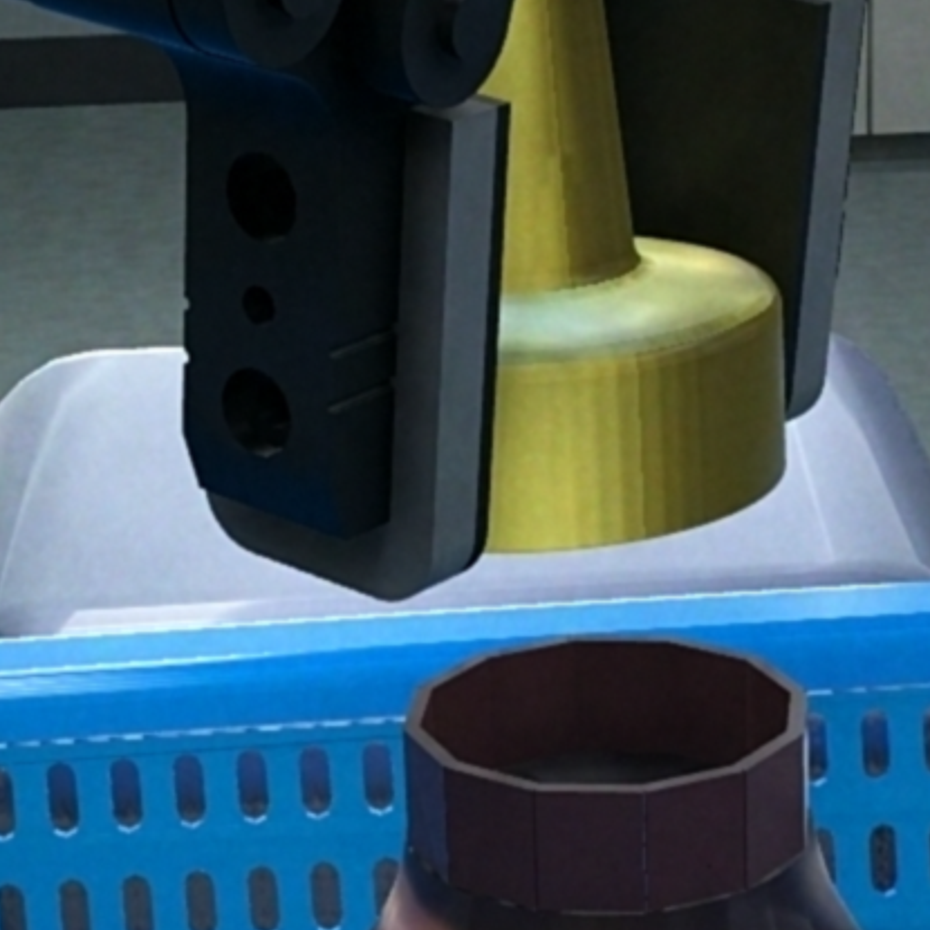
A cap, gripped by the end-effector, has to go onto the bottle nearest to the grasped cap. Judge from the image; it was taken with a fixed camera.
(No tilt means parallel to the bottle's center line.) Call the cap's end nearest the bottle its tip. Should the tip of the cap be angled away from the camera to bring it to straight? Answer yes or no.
yes

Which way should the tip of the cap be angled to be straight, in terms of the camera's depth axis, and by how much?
Away from the camera, 2°

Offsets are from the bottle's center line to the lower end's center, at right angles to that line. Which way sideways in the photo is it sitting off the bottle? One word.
left

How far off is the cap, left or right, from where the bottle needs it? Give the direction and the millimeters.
5.4 mm left

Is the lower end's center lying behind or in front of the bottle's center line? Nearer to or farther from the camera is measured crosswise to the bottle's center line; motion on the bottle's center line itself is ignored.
In front

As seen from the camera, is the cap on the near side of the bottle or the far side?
near

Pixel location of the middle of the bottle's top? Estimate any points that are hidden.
(606, 709)

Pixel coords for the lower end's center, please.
(533, 476)

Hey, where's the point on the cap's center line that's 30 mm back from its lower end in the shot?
(514, 102)

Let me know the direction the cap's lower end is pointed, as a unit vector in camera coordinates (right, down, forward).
[0.05, 0.94, 0.33]

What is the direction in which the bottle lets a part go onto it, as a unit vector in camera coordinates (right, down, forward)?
[0.03, 0.93, 0.37]

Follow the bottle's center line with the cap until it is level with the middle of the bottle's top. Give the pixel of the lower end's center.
(542, 749)

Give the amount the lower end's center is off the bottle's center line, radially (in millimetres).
9.6 mm
